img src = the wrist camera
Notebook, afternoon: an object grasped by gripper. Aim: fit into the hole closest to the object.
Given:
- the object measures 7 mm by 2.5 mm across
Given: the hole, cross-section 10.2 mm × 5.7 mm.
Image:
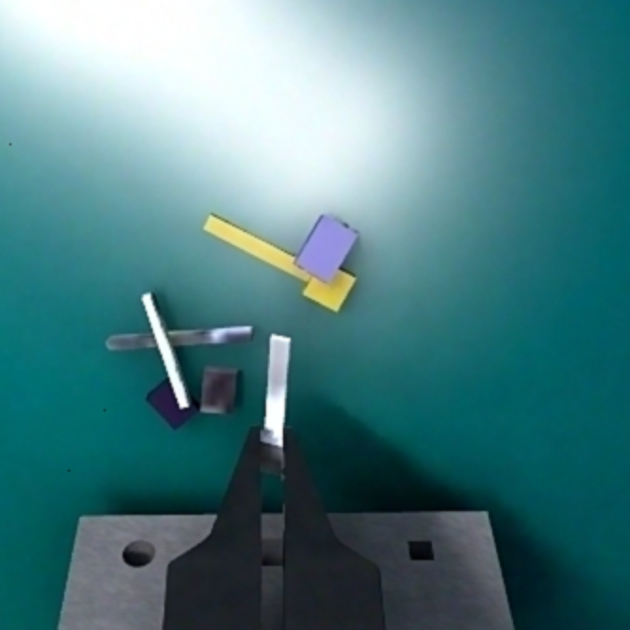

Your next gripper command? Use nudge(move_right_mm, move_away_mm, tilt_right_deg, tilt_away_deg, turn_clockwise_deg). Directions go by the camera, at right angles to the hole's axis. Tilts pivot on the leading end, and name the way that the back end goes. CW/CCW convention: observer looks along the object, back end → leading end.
nudge(1.2, -8.0, -4, 0, -16)
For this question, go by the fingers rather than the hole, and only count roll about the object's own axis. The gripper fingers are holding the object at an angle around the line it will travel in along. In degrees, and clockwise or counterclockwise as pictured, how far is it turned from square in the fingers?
16 degrees, clockwise
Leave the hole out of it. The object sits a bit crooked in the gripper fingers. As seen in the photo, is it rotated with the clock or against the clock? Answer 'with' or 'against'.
with
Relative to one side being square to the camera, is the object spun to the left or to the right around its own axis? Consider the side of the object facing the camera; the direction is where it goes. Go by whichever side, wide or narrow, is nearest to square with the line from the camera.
left
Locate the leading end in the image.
[270, 467]
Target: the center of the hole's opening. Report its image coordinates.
[279, 551]
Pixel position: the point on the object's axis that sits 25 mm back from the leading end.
[278, 356]
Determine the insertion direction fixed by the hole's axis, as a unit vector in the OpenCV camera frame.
[0.02, 0.82, 0.57]
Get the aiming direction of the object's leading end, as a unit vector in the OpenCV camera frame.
[-0.04, 0.82, 0.58]
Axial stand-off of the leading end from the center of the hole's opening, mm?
12.0 mm
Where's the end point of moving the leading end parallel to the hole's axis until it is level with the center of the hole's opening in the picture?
[272, 515]
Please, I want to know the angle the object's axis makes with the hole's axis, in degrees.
4°
